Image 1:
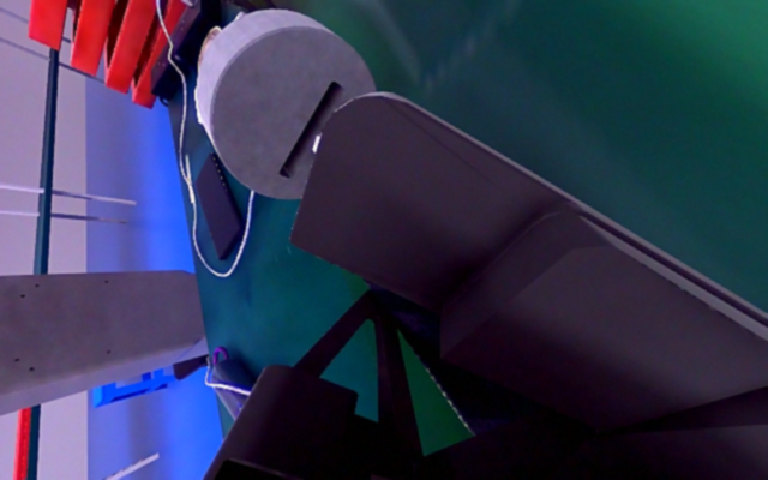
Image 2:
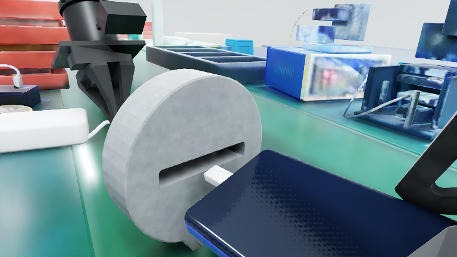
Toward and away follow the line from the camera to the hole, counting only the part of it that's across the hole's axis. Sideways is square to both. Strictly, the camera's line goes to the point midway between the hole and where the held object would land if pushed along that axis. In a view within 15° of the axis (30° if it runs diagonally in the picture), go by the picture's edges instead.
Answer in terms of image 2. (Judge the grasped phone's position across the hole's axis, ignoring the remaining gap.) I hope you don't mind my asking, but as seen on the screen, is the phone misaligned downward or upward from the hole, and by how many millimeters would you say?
Downward, 4.5 mm
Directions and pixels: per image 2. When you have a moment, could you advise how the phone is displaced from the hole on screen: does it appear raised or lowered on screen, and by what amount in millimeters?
Lowered, 4.5 mm
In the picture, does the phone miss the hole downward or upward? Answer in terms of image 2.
It misses downward in the picture.
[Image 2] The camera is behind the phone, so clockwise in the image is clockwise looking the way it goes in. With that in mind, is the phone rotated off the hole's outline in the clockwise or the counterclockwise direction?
It's rotated off in the counterclockwise direction.
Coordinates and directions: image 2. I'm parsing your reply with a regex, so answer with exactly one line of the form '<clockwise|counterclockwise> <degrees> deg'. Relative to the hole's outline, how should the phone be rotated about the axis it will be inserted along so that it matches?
clockwise 15 deg
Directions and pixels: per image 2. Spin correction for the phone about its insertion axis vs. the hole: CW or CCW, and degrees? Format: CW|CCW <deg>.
CW 15
